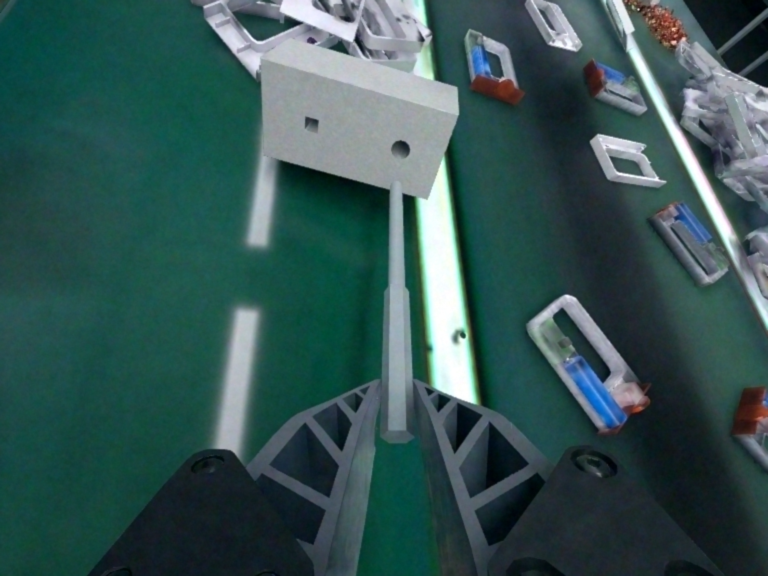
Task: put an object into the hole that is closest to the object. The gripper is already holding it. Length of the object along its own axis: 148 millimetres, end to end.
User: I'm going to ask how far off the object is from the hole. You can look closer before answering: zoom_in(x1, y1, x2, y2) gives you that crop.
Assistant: zoom_in(350, 100, 470, 220)
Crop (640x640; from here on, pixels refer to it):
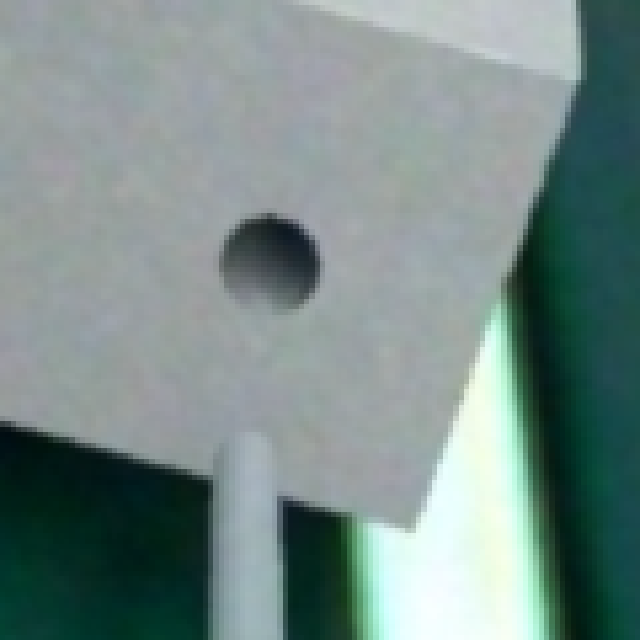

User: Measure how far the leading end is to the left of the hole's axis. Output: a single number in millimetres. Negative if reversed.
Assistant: -1.9

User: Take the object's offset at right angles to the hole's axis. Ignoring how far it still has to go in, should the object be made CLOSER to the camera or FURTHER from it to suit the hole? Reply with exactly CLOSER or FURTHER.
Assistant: CLOSER

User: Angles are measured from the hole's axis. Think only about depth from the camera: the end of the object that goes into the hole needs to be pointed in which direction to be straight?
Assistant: Toward the camera

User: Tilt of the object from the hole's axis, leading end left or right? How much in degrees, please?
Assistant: 5.9° left
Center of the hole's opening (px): (270, 266)
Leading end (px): (245, 460)
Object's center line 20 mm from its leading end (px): (245, 554)
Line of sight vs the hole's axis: 24.0°
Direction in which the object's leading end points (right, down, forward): [0.02, -0.70, 0.72]
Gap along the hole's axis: 29.4 mm
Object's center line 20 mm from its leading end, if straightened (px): (224, 557)
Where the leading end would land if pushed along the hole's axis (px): (270, 339)
